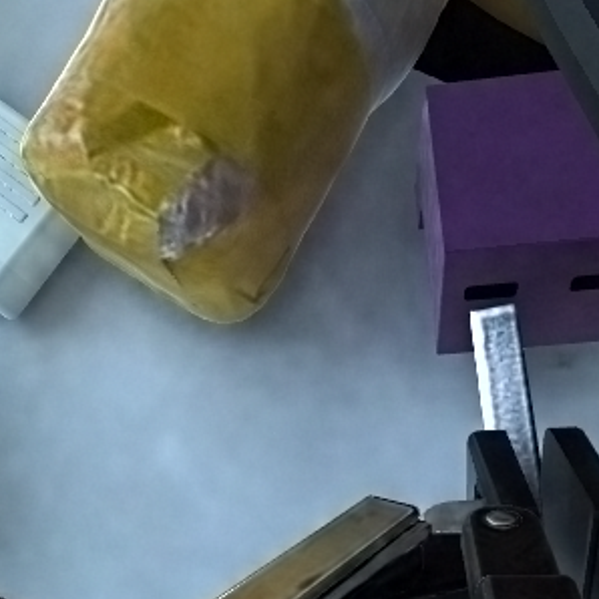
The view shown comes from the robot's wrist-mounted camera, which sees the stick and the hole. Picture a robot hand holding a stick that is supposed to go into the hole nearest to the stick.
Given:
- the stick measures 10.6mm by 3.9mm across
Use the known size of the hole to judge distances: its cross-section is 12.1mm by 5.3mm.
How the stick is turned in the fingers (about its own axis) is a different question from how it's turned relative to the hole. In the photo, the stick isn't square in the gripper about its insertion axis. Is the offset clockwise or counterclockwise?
Counterclockwise
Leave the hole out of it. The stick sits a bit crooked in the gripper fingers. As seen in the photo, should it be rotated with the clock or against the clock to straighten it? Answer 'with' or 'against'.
with
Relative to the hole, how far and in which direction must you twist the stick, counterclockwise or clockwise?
Twist it 11° clockwise.
